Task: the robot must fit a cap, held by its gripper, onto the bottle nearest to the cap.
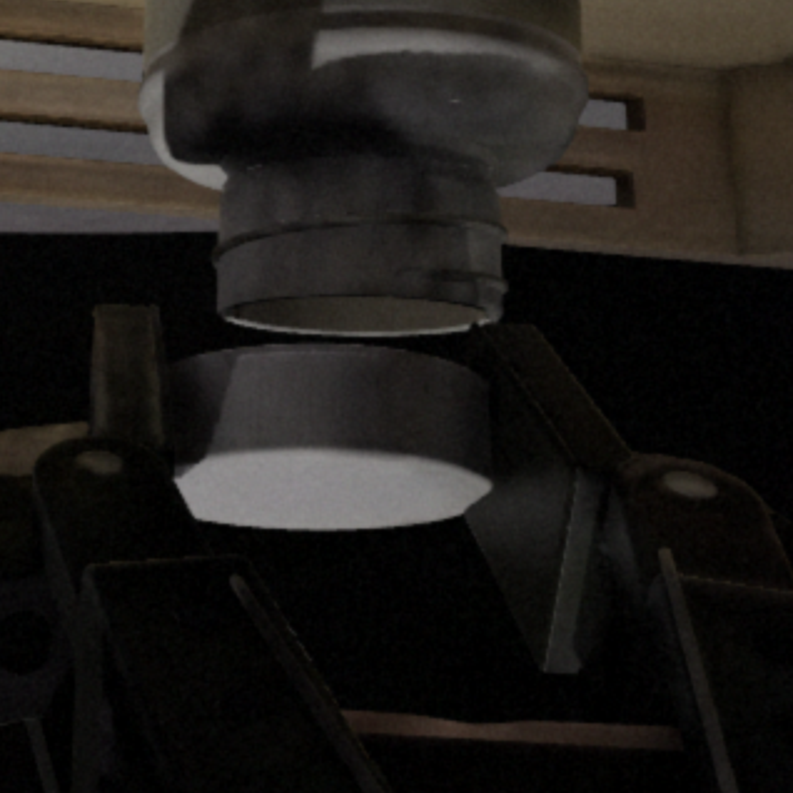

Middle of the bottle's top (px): (357, 317)
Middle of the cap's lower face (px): (308, 397)
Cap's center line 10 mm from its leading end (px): (311, 483)
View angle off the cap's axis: 74.0°
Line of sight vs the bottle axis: 81.5°
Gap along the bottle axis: 11.6 mm
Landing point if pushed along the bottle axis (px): (308, 296)
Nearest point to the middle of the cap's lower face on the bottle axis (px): (357, 410)

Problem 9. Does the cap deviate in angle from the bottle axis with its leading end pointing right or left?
Left

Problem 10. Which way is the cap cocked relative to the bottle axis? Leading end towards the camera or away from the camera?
Away

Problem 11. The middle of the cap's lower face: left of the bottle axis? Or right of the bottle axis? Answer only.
Left

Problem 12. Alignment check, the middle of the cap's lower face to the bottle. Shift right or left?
Right

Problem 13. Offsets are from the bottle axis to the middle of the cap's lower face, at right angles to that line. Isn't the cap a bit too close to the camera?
Yes

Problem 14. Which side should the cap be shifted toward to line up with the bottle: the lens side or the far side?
the far side
